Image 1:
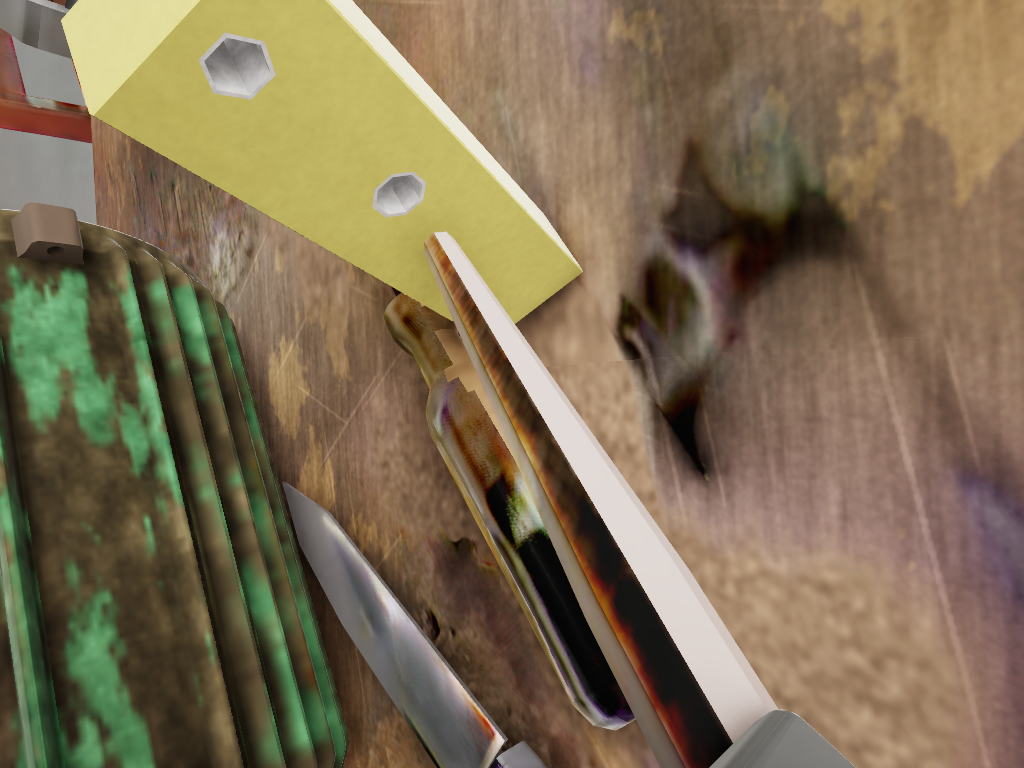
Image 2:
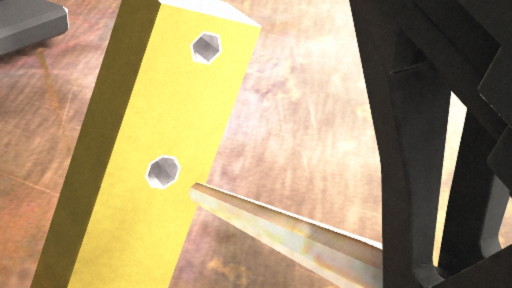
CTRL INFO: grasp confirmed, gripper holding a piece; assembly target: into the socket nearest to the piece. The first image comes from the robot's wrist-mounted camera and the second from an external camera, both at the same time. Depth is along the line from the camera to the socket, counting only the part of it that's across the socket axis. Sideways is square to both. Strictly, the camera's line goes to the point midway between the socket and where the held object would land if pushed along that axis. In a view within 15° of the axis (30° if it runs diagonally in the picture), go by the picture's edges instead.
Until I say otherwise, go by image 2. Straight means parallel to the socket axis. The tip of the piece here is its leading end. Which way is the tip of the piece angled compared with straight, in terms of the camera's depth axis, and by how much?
Away from the camera, 4°

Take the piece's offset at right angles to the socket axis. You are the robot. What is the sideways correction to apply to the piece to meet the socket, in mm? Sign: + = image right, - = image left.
-3.3 mm

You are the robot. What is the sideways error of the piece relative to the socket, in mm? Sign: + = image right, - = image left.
+3.3 mm

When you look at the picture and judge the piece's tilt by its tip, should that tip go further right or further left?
The tip should go further right.

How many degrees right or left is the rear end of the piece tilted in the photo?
13° right.
